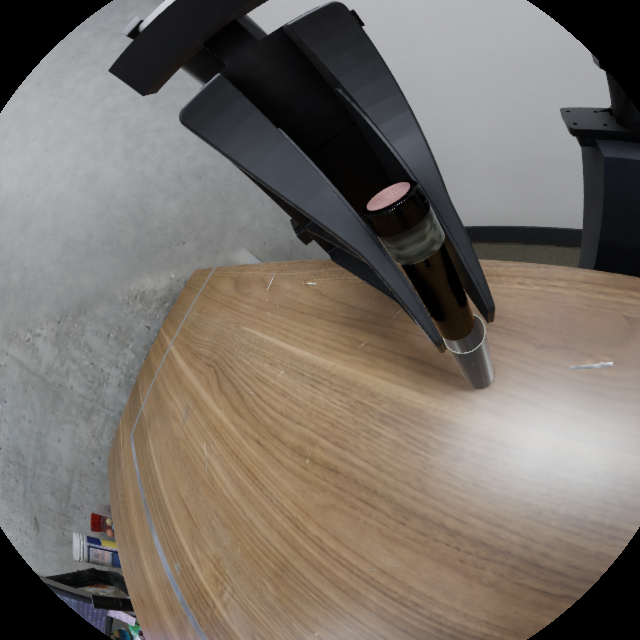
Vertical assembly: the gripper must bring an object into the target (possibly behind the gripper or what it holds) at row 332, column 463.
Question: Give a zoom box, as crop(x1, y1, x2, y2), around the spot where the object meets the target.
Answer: crop(340, 210, 540, 410)
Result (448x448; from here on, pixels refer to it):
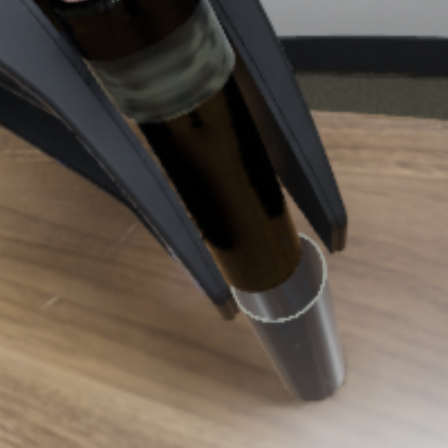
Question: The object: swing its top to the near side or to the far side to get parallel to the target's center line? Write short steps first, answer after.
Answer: If it were straight, the object would be seen about 31° from end-on
It's seen about 41° from end-on
Its top leans 41 - 31 = 10° to the far side, so its lower end points to the near side
So: Near side
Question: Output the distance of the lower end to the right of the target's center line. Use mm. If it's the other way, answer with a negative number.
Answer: -1.5
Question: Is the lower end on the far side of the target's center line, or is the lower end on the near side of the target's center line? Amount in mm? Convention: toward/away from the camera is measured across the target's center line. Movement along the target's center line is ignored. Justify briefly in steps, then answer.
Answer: Lower end at (261, 258), target at (277, 274)
Gap along the axis ≈ 3.8 mm
Pushed straight in, it lands at (265, 267)
Its miss has a component of 11.0 px to the far side
Scale that way ≈ 4.65 px/mm
Offset = 11.0 / 4.65 = 2.4 mm
So: Far side, 2.4 mm
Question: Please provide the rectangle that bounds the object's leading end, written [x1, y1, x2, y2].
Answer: [222, 224, 302, 294]
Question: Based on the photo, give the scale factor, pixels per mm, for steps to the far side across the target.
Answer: 4.7
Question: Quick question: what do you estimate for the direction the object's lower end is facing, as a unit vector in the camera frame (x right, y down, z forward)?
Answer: [0.61, 0.61, 0.51]
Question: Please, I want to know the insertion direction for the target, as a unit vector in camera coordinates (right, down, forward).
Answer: [0.61, 0.48, 0.63]
